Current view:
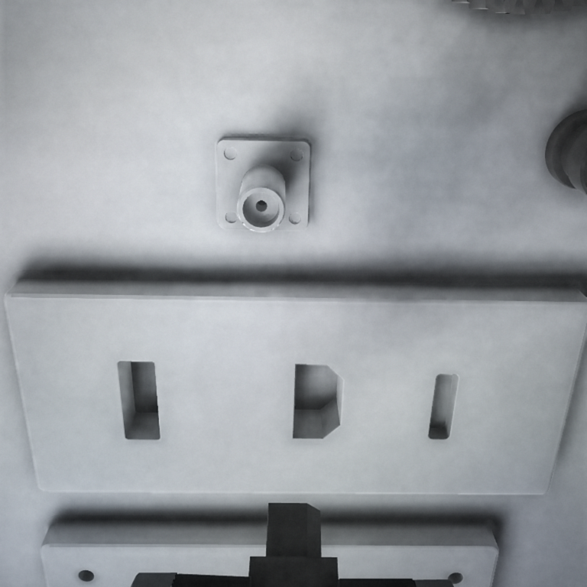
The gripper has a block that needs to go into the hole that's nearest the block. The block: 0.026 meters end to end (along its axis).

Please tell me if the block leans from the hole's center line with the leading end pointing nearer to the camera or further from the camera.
Nearer

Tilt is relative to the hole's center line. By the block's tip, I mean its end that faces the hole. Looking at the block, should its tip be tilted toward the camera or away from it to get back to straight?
away

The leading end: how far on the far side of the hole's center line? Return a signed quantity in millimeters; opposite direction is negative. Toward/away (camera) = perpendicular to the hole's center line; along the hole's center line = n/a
1.4

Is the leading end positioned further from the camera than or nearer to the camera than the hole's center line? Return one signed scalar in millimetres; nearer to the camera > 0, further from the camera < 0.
-1.4

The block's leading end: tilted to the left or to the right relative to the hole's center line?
Right

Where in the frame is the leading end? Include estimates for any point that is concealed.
(294, 532)

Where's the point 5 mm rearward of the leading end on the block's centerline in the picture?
(294, 561)

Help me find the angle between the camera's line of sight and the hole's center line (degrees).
34

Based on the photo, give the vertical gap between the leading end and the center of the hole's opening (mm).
34.4

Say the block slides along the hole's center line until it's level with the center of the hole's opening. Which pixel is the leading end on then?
(291, 410)
